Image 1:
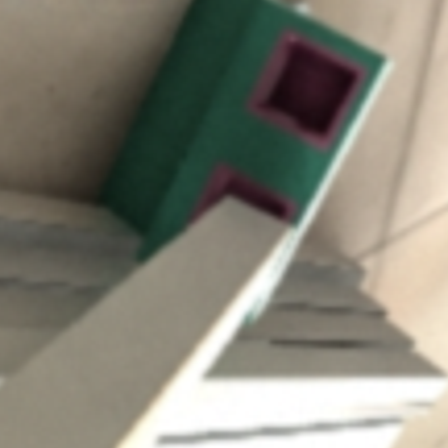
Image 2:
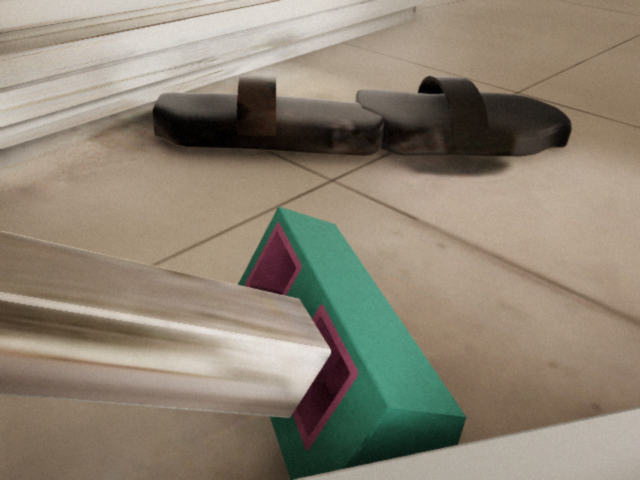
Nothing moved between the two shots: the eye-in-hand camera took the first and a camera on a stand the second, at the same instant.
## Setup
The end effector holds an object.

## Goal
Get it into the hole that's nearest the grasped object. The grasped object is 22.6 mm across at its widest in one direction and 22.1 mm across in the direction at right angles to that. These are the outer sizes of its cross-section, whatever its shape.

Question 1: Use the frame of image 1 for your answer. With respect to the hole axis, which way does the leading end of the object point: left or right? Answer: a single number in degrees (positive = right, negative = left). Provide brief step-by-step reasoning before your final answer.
Leading end at (246, 242)
50 mm back along its center line: (204, 287)
If it were straight, that would be at (202, 273)
The difference has a component of 2.1 px right
At about 3.76 px/mm, that's 2.1 / 3.76 = 0.6 mm
Its tail end leans asin(0.6 / 50) = 1° that way, so its leading end points left
Answer: -1
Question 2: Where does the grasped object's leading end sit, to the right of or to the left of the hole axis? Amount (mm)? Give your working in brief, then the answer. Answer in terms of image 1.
Leading end at (246, 242), hole at (238, 222)
Gap along the axis ≈ 10.8 mm
Pushed straight in, it lands at (253, 236)
Its miss has a component of 15.6 px right
Scale that way ≈ 3.1 px/mm
Offset = 15.6 / 3.1 = 5.0 mm
Answer: Right, 5.0 mm
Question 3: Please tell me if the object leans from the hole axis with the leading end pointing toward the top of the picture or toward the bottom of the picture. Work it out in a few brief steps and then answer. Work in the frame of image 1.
Leading end at (246, 242)
50 mm back along its center line: (204, 287)
If it were straight, that would be at (202, 273)
The difference has a component of 14.5 px toward the bottom of the picture
At about 3.81 px/mm, that's 14.5 / 3.81 = 3.8 mm
Its tail end leans asin(3.8 / 50) = 4° that way, so its leading end points toward the top of the picture
Answer: Up
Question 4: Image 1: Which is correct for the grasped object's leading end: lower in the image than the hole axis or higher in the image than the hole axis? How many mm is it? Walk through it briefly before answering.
Leading end at (246, 242), hole at (238, 222)
Gap along the axis ≈ 10.8 mm
Pushed straight in, it lands at (253, 236)
Its miss has a component of 14.1 px toward the bottom of the picture
Scale that way ≈ 3.14 px/mm
Offset = 14.1 / 3.14 = 4.5 mm
Answer: Lower, 4.5 mm
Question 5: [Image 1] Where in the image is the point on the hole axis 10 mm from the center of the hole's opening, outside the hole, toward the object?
(230, 226)
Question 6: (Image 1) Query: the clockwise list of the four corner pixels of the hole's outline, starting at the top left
(221, 171), (288, 207), (254, 272), (189, 236)
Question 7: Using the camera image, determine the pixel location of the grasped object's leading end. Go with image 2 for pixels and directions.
(293, 356)
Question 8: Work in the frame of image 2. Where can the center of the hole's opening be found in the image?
(314, 374)
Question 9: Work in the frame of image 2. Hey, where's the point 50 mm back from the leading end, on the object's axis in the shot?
(102, 326)
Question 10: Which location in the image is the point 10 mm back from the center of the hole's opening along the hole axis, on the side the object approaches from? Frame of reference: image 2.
(283, 370)
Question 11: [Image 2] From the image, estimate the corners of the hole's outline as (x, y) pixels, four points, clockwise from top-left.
(320, 315), (350, 373), (308, 438), (284, 375)
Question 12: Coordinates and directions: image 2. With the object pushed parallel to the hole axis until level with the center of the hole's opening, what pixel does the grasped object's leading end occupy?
(327, 362)
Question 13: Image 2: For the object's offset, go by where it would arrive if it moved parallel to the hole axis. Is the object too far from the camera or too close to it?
Too close to the camera, by 5.5 mm.
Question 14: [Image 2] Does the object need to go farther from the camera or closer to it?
Farther from the camera, by 5.5 mm.
